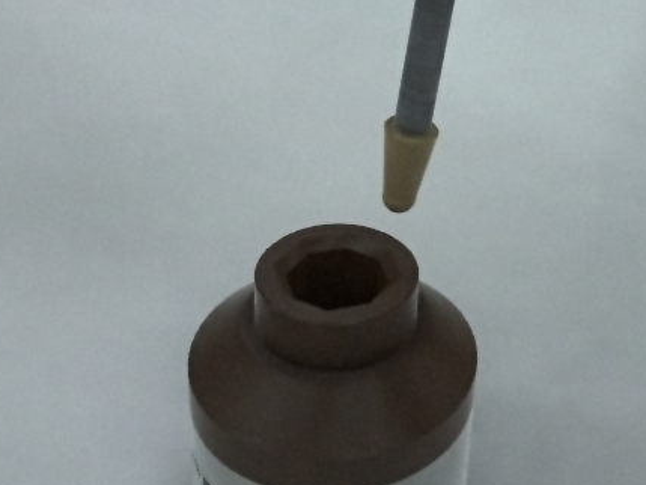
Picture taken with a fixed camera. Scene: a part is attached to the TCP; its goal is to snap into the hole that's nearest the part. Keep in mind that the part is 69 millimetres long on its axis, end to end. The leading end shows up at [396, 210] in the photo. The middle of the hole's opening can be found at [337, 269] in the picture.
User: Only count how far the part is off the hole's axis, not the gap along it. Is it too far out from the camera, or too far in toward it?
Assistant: Too far out from the camera, 5.9 mm.
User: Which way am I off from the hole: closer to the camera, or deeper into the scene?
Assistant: Deeper into the scene.
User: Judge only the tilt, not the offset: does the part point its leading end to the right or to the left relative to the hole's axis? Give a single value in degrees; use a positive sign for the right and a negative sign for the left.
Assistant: -6
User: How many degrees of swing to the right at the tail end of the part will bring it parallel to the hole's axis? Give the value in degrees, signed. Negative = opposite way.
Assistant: -6
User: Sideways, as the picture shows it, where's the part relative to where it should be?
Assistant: Too far right
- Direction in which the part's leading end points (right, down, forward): [-0.19, 0.89, 0.40]
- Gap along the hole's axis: 5.8 mm
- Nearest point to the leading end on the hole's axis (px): [338, 234]
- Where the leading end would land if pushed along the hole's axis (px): [395, 244]
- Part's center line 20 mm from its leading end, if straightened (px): [403, 82]
